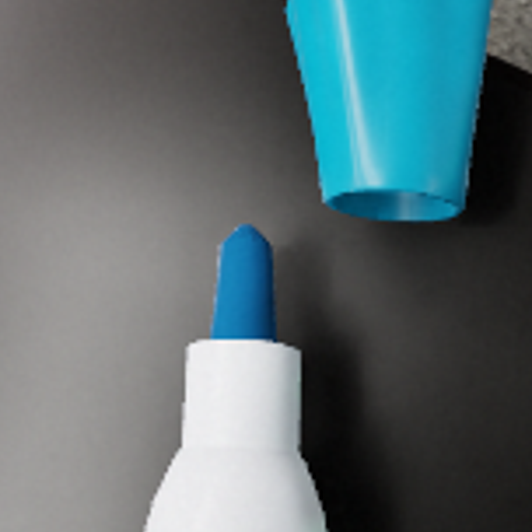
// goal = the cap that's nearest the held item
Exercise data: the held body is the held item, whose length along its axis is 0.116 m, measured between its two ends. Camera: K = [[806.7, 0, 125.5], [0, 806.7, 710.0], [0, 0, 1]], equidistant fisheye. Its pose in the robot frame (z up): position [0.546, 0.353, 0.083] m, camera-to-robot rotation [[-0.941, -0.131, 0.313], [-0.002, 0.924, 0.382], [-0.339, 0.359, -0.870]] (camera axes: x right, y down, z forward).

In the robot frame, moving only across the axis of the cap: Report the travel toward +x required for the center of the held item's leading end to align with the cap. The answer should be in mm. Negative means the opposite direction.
-13.3

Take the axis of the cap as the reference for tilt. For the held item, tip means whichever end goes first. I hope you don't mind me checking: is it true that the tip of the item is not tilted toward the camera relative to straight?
Yes

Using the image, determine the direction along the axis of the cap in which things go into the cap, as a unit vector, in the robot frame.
[0.00, -1.00, 0.00]

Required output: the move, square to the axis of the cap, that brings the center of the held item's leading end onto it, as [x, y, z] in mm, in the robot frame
[-13.3, 0.0, 1.3]

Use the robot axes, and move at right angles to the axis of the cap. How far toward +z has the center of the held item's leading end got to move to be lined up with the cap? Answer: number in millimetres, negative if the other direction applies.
1.3

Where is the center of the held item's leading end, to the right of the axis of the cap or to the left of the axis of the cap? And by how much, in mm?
left, 13.1 mm

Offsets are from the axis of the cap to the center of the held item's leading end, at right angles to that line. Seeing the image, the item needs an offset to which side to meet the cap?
The right

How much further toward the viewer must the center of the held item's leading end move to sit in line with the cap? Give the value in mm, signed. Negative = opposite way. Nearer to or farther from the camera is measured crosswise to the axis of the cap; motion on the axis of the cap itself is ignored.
2.9

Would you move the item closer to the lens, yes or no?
Yes

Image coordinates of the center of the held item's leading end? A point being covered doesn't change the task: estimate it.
[246, 227]

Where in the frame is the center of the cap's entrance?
[393, 206]

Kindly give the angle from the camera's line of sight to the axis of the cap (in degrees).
76°

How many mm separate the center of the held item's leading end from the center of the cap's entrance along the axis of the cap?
2.0 mm

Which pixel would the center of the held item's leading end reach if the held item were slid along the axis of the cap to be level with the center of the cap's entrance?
[246, 207]

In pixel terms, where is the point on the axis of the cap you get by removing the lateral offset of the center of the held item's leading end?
[393, 227]
